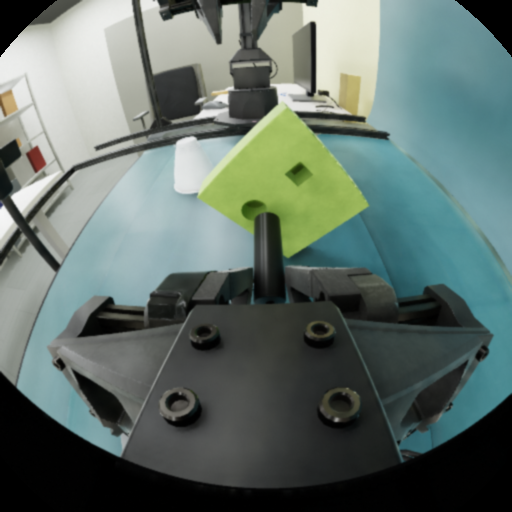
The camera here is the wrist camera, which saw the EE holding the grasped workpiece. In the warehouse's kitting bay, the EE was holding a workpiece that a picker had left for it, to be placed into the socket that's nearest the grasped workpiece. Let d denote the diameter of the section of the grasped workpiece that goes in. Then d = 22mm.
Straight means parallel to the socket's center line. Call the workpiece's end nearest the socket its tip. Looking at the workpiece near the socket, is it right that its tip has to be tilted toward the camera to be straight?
No

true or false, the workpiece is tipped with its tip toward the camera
true

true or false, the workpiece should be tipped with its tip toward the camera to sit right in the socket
false

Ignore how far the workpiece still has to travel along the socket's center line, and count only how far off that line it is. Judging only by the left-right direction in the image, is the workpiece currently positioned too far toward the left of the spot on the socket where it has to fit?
No
